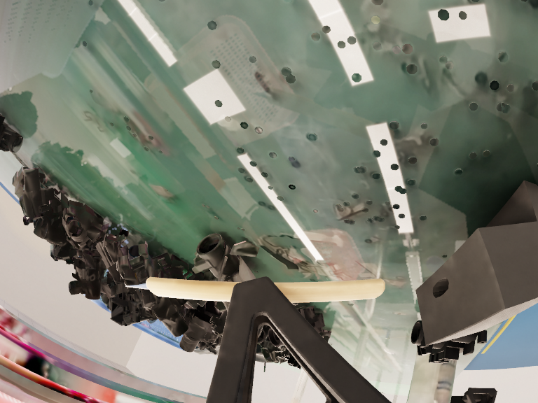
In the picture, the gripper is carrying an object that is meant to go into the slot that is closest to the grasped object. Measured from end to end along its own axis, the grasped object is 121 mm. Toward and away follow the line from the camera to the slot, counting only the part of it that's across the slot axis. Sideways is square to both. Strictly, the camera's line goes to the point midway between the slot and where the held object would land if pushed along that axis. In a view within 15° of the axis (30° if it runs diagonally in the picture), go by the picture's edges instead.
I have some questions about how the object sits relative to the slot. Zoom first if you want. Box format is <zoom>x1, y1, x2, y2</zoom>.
<zoom>210, 123, 490, 403</zoom>
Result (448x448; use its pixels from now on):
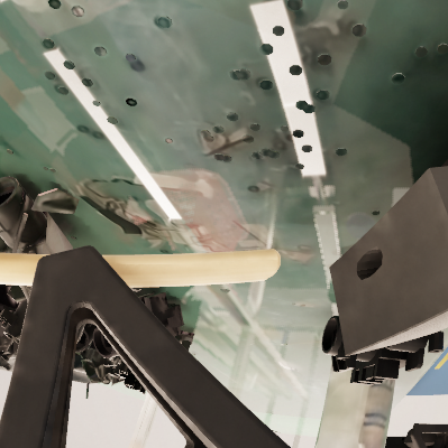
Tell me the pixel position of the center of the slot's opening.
(369, 263)
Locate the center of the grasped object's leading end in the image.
(273, 264)
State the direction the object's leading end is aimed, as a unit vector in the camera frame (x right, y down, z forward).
[1.00, -0.02, -0.06]
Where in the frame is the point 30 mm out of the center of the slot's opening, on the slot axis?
(275, 276)
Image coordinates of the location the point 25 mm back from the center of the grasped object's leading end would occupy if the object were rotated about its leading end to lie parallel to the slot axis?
(184, 272)
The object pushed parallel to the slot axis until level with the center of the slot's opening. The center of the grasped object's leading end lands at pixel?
(364, 253)
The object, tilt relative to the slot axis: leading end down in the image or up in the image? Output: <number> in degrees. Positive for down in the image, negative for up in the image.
0.9
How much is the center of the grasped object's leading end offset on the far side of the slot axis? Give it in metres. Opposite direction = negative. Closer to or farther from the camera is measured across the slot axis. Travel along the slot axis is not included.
0.002
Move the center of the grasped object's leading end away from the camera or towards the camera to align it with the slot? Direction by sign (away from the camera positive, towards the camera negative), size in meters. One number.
-0.002
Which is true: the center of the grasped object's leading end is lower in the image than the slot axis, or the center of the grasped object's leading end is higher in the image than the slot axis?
Higher
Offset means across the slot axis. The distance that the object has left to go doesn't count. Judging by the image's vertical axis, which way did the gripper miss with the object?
Up
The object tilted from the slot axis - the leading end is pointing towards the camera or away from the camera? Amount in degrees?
0.4° towards
